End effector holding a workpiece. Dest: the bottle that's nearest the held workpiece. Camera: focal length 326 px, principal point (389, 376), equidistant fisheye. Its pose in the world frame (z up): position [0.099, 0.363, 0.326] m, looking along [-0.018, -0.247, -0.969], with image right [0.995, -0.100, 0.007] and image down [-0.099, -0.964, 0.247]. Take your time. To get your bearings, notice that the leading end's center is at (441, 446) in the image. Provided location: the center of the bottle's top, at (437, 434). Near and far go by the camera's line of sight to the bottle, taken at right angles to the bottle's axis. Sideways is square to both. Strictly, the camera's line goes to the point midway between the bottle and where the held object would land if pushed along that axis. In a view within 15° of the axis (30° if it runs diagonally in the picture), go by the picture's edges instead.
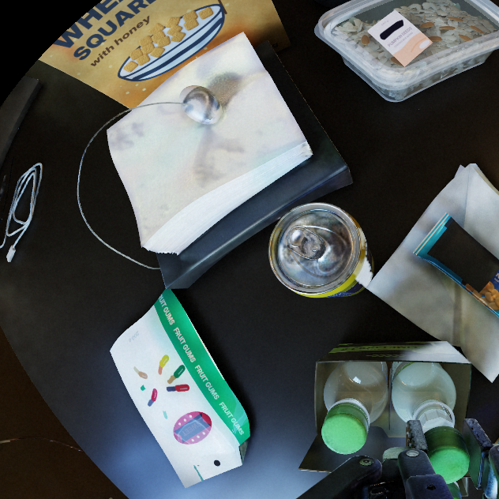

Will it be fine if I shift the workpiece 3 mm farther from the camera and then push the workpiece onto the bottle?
No. That move goes the wrong way. Tilt the workpiece's back end 3° right and 8° closer to the camera, pivoting on its leading end. Shift the workpiece 3 mm closer to the camera. Then push it straight on.
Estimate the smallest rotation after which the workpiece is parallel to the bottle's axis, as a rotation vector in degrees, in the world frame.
[-9, 1, 0]
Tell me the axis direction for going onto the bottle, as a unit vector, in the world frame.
[0.00, 0.00, -1.00]
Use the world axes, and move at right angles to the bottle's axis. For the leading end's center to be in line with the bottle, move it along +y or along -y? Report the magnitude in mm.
3 mm +y
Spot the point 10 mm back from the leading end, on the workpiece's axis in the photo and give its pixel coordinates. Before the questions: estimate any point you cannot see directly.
(443, 457)
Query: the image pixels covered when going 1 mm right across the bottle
1.8
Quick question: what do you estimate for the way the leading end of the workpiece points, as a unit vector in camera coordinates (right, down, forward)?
[-0.01, -0.39, 0.92]
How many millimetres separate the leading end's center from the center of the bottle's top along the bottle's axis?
9 mm
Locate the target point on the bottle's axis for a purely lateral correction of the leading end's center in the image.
(440, 441)
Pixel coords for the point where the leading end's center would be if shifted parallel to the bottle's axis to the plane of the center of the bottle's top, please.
(438, 439)
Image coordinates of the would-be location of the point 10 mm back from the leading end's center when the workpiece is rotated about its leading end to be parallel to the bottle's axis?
(444, 455)
